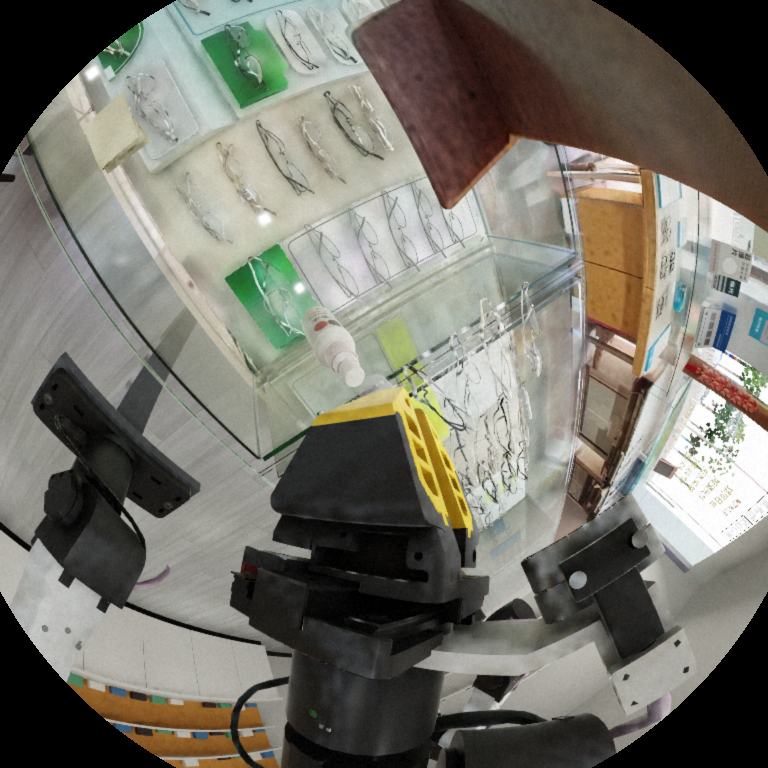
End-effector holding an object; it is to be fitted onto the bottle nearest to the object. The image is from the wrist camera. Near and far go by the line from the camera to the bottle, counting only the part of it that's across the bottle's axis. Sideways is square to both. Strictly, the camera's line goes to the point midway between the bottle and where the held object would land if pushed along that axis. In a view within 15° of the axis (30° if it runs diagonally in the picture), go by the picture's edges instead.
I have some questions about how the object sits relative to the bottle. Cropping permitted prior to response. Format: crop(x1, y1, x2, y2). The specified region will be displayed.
crop(320, 340, 420, 440)
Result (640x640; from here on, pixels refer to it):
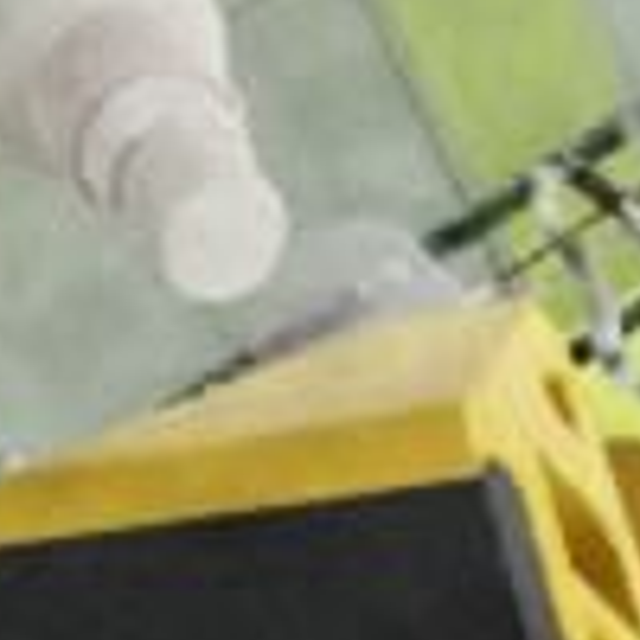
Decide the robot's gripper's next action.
Swing the object's tail end 5.3 deg left and 6.0 deg towards the camera, pivoting on its leading end. Move the object 5 mm left. Then push it straight on.
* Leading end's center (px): (338,309)
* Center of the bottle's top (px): (222,243)
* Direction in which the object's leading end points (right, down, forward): [-0.50, -0.48, 0.72]
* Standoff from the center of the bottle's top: 18 mm
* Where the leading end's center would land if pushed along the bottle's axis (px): (265,211)
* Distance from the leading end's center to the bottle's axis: 5 mm
